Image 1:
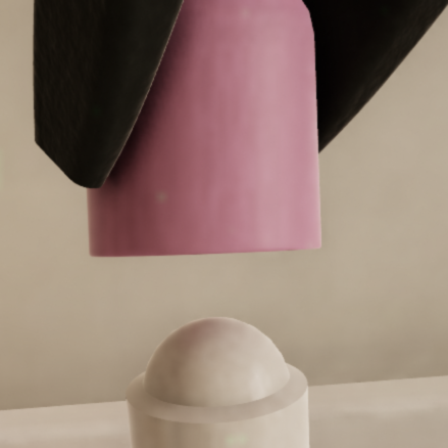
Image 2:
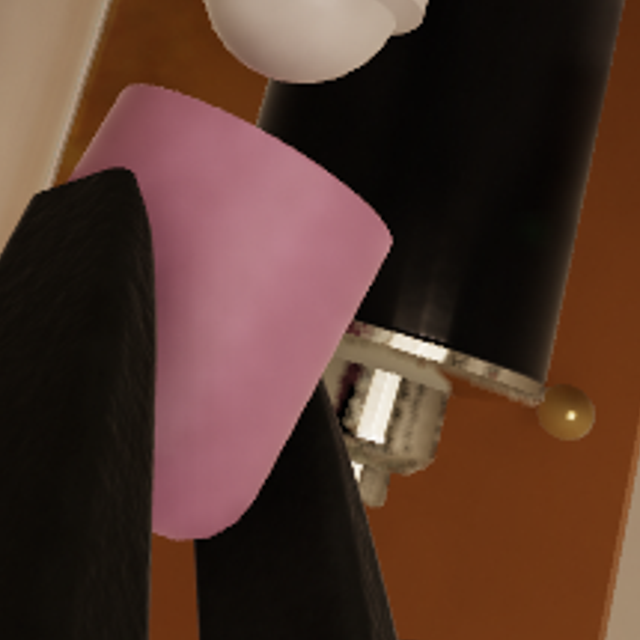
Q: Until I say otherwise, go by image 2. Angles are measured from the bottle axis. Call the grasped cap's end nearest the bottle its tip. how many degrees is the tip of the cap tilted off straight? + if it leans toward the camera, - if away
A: -4°

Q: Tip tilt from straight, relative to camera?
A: 4° away from the camera.

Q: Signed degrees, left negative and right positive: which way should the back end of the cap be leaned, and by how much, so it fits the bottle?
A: +14°

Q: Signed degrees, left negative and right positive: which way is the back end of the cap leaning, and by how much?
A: -14°
